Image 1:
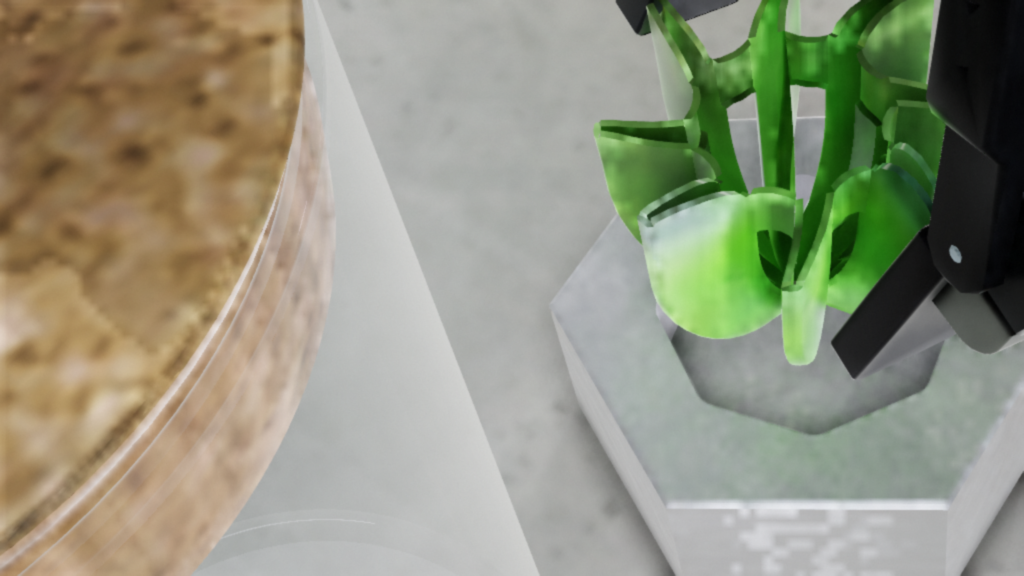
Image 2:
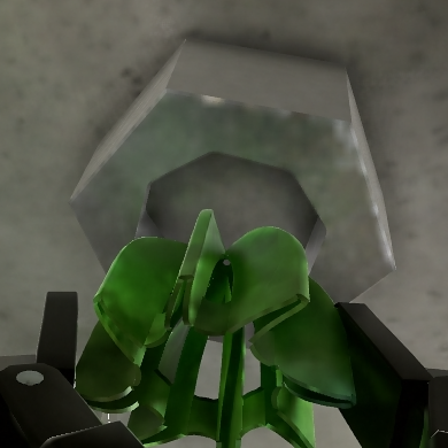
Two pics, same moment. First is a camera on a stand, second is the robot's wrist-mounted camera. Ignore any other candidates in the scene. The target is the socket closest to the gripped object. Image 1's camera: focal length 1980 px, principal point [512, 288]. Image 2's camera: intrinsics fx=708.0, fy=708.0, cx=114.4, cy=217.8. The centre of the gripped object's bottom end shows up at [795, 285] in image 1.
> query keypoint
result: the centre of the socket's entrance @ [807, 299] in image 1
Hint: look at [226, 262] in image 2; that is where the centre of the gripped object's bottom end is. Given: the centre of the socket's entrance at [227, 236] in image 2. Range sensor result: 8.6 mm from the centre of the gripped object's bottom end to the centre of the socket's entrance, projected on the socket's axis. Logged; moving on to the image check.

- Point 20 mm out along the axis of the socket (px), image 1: [801, 238]
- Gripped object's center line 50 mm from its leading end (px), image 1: [789, 102]
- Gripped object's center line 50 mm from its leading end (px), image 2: [203, 395]
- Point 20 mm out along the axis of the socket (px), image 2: [219, 280]
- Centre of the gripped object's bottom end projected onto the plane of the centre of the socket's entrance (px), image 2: [229, 244]
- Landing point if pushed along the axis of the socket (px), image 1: [798, 310]
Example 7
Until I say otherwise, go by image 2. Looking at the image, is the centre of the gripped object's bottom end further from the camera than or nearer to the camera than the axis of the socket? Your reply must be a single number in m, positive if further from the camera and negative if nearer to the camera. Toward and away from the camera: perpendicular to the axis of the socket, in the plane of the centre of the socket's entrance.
+0.0025
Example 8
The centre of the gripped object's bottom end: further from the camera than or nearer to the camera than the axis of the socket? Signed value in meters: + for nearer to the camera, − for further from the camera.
-0.0025
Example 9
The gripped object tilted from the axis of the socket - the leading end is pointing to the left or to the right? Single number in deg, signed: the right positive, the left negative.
0
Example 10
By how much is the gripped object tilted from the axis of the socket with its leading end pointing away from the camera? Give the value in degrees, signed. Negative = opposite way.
+2
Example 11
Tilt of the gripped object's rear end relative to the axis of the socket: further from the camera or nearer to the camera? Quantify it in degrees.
Nearer, 2°
